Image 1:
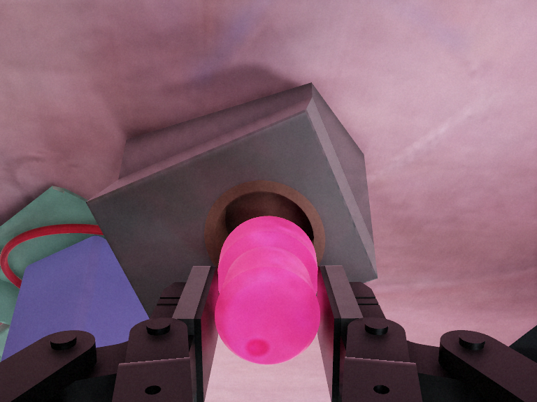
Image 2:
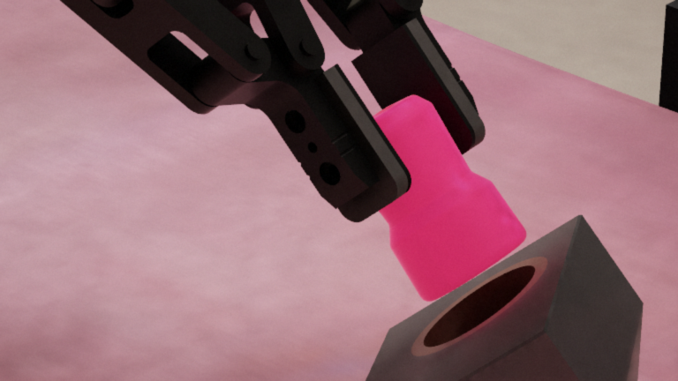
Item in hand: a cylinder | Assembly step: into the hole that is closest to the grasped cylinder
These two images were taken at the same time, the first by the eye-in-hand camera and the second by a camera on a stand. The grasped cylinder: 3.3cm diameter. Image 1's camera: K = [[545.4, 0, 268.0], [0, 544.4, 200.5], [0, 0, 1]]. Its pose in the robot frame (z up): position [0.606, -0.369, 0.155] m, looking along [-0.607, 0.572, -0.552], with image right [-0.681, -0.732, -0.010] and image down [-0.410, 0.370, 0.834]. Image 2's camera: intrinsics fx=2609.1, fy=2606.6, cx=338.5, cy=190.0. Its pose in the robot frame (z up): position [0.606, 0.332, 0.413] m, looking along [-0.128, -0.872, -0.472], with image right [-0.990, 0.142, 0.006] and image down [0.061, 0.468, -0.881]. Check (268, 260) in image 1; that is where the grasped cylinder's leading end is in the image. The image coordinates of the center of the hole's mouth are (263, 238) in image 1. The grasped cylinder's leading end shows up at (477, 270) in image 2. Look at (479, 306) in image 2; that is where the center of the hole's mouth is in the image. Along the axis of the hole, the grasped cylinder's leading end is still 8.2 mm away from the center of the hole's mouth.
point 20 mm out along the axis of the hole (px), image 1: (254, 262)
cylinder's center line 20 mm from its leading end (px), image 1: (267, 282)
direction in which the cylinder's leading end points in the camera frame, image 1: [0.00, -0.24, 0.97]
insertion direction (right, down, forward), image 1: [0.14, -0.31, 0.94]
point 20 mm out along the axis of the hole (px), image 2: (436, 245)
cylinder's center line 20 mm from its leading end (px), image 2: (436, 207)
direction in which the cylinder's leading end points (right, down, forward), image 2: [0.55, 0.84, 0.01]
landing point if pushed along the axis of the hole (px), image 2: (495, 295)
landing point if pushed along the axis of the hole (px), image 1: (271, 250)
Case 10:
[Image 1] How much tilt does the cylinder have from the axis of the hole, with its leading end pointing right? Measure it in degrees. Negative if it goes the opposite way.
-6
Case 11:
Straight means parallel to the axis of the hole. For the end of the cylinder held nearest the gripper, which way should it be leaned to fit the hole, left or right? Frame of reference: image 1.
left
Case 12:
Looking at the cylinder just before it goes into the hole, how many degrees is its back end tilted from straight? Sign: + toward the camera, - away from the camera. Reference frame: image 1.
+7°
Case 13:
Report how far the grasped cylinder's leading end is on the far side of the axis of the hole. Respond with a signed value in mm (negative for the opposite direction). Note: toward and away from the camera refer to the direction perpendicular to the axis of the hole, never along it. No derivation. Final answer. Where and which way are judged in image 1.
+3
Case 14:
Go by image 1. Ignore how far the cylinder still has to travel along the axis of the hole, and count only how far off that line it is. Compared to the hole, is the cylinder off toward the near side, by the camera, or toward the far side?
Toward the far side, 3 mm.
